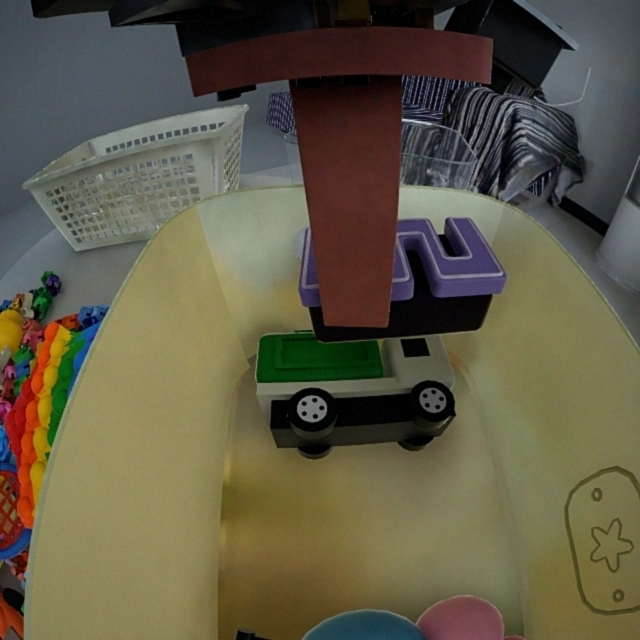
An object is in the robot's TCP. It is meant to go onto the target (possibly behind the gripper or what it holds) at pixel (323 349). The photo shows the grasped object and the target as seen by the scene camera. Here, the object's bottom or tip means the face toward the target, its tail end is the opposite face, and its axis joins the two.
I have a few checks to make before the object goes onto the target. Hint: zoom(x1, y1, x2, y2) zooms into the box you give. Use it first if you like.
zoom(220, 140, 540, 460)
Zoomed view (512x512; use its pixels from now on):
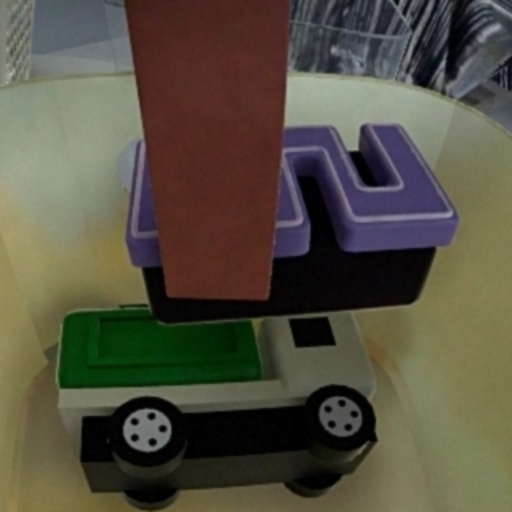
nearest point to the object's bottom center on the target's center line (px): (166, 269)
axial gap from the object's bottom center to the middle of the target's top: 26.3 mm
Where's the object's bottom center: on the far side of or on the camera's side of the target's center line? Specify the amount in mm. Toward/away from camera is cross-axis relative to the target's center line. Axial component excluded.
far side, 6.2 mm
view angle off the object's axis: 45.2°
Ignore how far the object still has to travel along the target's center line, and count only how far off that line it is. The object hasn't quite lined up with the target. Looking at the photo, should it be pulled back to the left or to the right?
It should be pulled back to the left.
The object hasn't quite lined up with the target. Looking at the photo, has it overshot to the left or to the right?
It has overshot to the right.
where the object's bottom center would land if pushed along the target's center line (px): (265, 330)
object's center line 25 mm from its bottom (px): (283, 185)
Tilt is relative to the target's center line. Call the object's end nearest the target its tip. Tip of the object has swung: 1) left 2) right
2
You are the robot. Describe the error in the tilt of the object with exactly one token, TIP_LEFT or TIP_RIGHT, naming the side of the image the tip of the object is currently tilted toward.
TIP_RIGHT
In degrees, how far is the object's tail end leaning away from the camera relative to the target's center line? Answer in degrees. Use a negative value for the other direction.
-1.5
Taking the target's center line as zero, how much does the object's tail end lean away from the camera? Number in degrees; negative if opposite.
-1.5
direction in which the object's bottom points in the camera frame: [0.14, 0.68, 0.72]
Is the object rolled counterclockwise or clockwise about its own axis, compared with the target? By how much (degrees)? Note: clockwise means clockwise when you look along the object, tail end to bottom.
clockwise, 3.9°
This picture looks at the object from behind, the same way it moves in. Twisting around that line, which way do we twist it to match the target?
Counterclockwise.
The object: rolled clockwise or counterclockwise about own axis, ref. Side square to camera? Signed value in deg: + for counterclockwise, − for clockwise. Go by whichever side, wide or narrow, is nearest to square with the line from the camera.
9.8
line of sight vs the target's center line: 38.0°
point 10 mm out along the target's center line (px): (166, 312)
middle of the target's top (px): (166, 334)
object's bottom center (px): (280, 265)
